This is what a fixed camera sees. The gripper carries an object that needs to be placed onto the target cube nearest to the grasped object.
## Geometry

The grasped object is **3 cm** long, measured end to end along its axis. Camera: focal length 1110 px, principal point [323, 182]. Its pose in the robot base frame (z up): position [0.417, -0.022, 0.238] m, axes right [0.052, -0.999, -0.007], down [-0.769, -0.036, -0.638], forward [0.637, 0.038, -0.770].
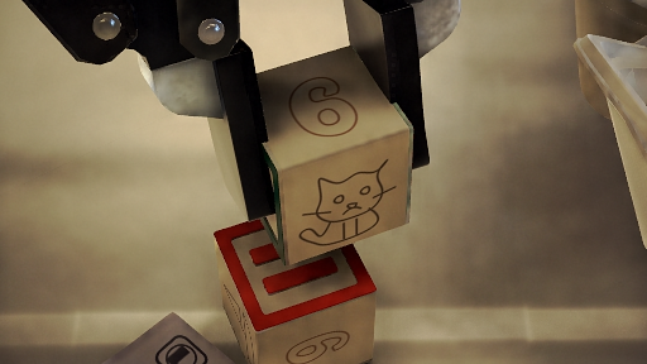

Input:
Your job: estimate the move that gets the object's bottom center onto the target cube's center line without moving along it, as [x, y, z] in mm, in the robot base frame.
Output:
[-10.5, 6.0, 0.0]

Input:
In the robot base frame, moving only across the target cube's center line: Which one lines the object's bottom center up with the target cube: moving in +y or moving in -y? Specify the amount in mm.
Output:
+y, 6.0 mm

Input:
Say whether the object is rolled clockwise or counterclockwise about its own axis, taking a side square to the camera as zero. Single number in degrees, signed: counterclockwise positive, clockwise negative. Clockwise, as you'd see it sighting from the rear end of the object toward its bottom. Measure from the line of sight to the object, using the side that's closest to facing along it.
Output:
21

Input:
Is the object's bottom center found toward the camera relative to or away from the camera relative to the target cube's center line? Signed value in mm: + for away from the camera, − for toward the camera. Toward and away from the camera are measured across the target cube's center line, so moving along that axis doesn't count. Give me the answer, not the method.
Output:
9.9

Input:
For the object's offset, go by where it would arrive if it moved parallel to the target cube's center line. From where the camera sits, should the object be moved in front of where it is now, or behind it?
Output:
in front

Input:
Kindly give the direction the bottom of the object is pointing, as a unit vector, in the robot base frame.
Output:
[-0.06, -0.02, -1.00]

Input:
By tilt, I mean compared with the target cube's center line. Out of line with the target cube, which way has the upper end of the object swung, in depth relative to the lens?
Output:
Away from the lens

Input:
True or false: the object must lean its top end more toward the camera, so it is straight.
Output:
True

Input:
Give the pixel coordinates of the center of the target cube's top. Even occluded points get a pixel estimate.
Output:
[293, 259]

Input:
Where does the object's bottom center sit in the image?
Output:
[321, 200]

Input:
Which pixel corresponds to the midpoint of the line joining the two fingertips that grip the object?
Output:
[324, 177]

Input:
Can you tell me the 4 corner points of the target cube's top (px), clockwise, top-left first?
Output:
[211, 231], [327, 193], [378, 289], [255, 332]

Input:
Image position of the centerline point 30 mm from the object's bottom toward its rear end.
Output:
[317, 103]

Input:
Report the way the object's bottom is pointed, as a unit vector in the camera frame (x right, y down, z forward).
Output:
[0.03, 0.68, 0.73]

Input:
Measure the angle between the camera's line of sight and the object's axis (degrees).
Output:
42°

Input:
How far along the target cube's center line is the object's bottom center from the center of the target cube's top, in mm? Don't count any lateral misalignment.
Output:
8.9 mm

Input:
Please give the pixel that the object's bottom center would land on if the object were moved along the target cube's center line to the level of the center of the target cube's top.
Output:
[322, 224]

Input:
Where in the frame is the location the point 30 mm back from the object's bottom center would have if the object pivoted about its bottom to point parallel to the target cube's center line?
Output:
[320, 109]

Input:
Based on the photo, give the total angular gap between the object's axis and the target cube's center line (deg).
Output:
4°
